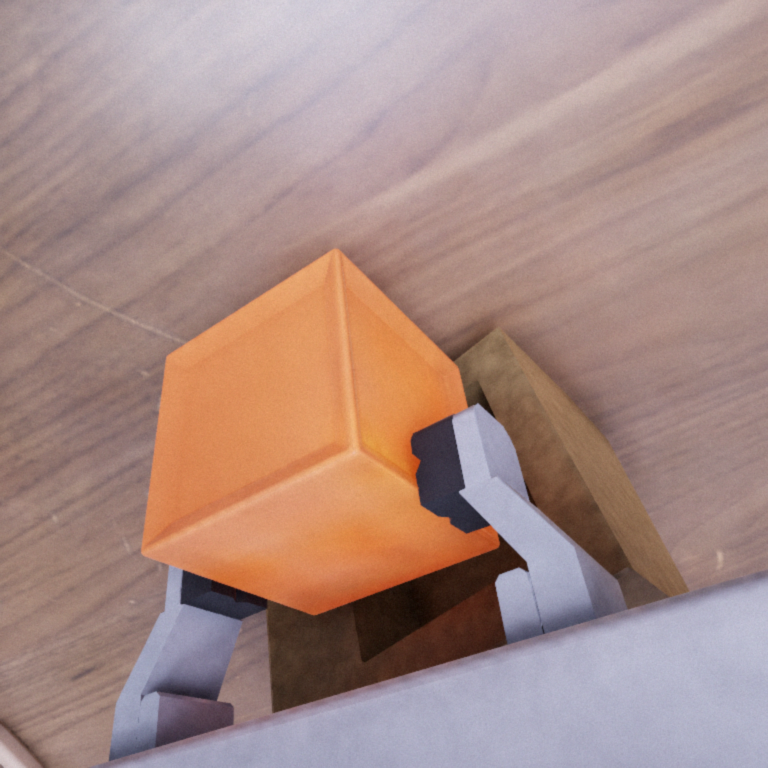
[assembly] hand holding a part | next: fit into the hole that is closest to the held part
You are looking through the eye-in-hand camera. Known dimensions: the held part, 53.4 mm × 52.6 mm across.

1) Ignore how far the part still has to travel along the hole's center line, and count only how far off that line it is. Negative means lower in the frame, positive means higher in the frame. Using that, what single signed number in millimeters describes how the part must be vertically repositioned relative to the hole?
-0.7 mm
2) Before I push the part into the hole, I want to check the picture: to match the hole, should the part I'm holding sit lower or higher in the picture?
lower
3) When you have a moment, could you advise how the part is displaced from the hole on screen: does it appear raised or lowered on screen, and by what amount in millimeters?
Raised, 0.7 mm
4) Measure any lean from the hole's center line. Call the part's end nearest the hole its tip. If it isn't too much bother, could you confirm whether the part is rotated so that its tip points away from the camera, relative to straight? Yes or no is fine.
Yes
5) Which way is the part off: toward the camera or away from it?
Away from the camera, 2.8 mm.
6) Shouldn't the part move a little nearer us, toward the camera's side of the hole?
Yes
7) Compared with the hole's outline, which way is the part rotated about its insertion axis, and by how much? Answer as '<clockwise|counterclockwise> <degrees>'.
clockwise 10.3
